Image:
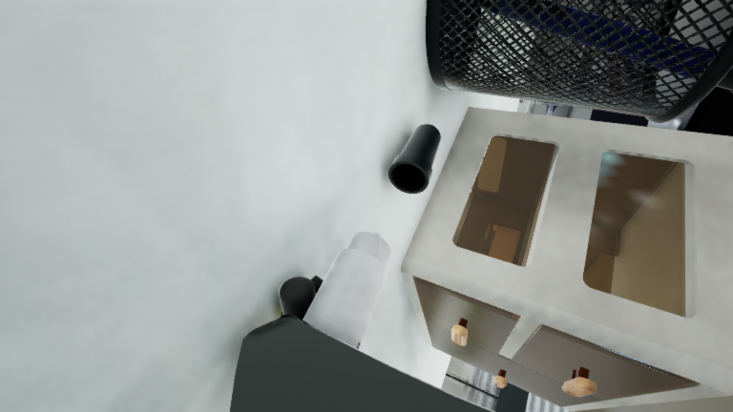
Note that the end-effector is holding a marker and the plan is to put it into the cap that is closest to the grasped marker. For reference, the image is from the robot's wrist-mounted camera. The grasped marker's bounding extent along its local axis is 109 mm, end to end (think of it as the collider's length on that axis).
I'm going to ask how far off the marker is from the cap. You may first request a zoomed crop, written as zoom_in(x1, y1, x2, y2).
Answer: zoom_in(230, 100, 500, 370)
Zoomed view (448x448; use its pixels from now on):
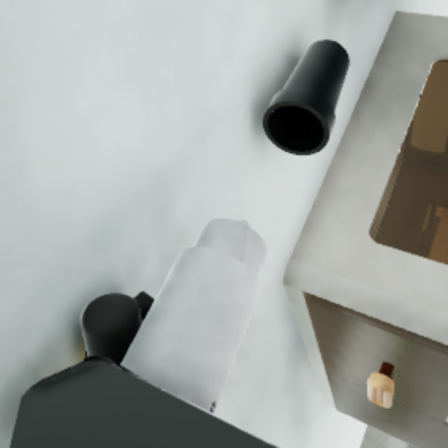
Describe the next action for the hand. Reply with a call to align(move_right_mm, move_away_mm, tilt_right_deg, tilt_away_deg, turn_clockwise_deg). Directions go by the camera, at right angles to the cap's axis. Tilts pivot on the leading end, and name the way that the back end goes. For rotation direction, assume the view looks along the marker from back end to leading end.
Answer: align(1.7, 4.4, -1, 0, 0)
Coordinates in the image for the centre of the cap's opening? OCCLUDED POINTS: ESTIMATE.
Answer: (295, 129)
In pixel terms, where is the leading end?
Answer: (244, 221)
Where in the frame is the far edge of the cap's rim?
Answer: (286, 148)
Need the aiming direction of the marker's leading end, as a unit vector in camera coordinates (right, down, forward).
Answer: [0.36, -0.68, 0.64]
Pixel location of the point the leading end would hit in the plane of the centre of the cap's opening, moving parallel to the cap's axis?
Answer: (294, 113)
